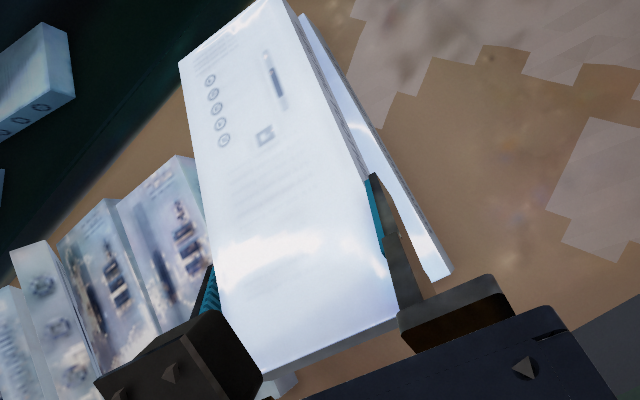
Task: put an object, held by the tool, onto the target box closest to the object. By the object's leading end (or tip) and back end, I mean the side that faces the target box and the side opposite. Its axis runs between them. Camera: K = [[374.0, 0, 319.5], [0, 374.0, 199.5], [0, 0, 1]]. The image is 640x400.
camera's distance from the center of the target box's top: 27.7 cm
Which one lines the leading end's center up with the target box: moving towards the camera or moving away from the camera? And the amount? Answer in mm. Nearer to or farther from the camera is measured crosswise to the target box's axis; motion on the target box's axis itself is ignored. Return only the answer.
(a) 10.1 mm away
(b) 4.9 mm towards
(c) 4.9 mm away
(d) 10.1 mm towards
c
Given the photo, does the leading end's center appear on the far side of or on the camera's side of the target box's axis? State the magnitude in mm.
camera's side, 4.9 mm
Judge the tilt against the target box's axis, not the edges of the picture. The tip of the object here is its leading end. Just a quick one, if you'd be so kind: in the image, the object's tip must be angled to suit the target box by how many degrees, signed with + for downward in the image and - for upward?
-13.8°
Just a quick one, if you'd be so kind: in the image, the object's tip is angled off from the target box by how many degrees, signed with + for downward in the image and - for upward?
+13.8°
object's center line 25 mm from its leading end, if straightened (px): (265, 160)
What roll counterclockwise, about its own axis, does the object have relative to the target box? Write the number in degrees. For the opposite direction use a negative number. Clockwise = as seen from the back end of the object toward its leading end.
-0.7
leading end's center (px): (287, 166)
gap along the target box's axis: 50.6 mm
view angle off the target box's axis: 26.0°
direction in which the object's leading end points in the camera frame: [0.46, 0.32, 0.83]
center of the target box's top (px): (318, 162)
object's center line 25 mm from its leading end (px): (263, 148)
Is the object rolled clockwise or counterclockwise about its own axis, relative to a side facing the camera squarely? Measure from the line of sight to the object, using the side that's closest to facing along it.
clockwise
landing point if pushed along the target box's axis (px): (321, 175)
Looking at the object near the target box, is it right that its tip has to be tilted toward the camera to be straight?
No
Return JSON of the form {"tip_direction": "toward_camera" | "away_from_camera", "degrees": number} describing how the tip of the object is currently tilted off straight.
{"tip_direction": "toward_camera", "degrees": 9.3}
